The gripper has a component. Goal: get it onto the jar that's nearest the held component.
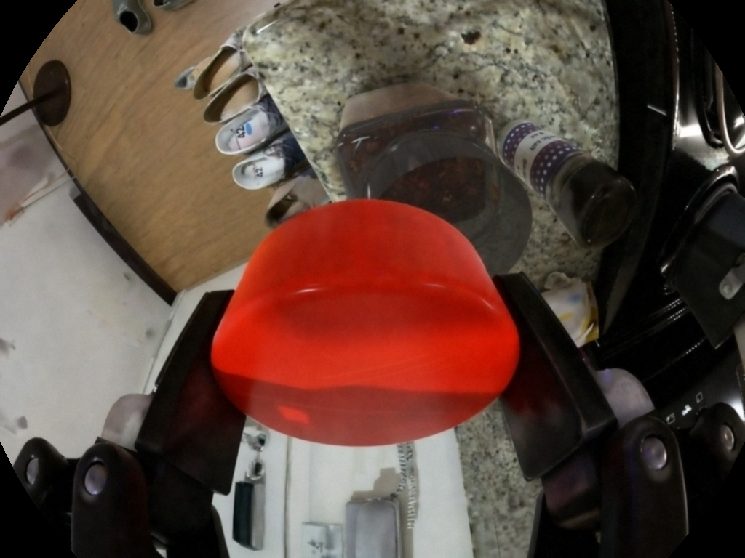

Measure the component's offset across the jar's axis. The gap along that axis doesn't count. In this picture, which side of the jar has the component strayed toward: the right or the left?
It has strayed toward the left.
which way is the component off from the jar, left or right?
left
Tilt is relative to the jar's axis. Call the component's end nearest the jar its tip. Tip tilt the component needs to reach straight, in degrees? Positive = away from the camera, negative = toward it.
-5.7°
